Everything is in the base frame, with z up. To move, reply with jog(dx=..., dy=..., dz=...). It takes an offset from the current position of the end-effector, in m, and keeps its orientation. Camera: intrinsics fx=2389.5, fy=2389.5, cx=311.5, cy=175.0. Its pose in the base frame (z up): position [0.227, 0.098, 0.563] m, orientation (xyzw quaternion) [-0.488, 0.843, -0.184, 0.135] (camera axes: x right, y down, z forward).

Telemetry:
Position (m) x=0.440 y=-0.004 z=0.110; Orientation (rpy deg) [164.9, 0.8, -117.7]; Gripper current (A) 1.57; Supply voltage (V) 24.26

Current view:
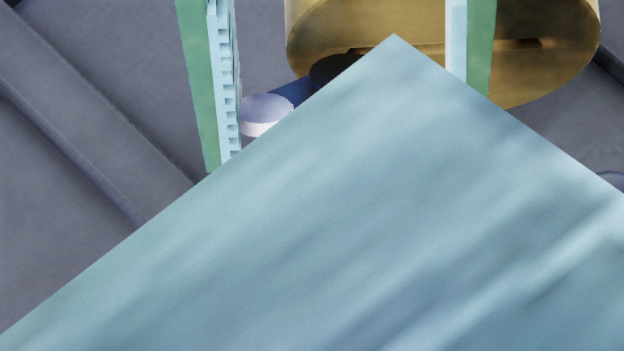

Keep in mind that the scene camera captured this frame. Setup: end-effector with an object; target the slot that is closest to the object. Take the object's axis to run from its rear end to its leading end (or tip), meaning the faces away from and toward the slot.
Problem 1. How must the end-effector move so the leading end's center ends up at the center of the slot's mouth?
jog(dx=-0.007, dy=-0.020, dz=-0.005)

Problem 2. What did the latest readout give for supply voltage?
24.26 V
